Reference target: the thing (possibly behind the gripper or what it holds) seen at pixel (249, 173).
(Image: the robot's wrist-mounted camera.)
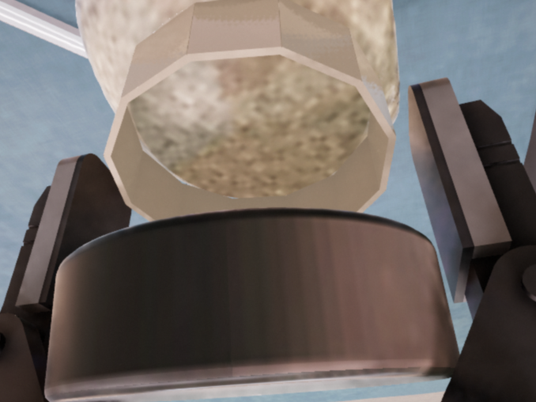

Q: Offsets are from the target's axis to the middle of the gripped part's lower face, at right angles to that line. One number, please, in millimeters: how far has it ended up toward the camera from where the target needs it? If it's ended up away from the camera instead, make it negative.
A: -5 mm
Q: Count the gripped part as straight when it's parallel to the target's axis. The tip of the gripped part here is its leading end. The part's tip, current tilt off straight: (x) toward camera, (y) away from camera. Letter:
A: x
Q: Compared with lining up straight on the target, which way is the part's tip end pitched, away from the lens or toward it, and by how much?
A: Toward the lens, 17°
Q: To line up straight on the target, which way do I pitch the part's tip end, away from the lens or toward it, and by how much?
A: Away from the lens, 17°
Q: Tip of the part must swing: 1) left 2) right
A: 2
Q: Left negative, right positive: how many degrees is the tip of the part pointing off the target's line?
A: -4°
